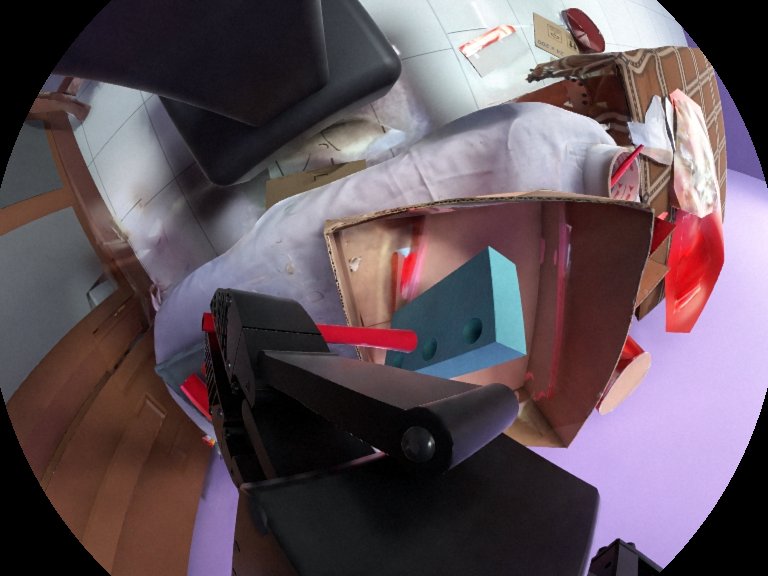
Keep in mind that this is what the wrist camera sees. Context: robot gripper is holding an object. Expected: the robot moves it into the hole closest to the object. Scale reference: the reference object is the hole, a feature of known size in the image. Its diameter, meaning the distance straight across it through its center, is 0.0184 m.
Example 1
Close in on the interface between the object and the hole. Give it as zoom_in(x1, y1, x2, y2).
zoom_in(330, 280, 450, 400)
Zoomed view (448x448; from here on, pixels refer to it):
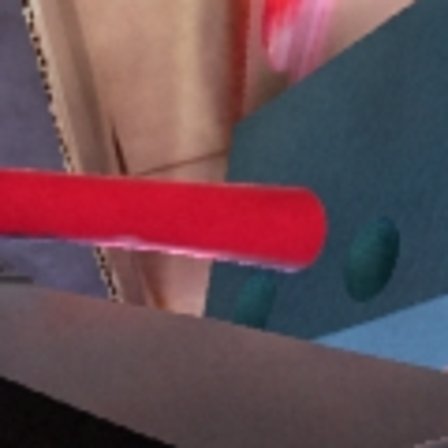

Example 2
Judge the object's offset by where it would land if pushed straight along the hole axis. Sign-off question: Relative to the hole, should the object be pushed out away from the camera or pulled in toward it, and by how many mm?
Out away from the camera, 2.1 mm

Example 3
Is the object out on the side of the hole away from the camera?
No

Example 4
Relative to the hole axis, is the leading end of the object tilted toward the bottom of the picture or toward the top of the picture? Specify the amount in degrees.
Up, 12°

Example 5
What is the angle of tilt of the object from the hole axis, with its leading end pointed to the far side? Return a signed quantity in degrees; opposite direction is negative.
18

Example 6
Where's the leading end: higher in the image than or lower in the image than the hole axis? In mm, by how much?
Higher, 0.5 mm

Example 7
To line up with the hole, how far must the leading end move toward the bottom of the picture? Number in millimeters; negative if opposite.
0.5

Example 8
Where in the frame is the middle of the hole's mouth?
(371, 259)

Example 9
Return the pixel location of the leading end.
(295, 229)

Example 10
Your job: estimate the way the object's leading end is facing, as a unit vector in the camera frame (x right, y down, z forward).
[0.76, 0.17, 0.62]

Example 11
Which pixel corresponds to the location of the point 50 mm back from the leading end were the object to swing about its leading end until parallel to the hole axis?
(61, 139)

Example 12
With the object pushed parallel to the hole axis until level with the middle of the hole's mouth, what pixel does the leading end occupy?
(377, 259)
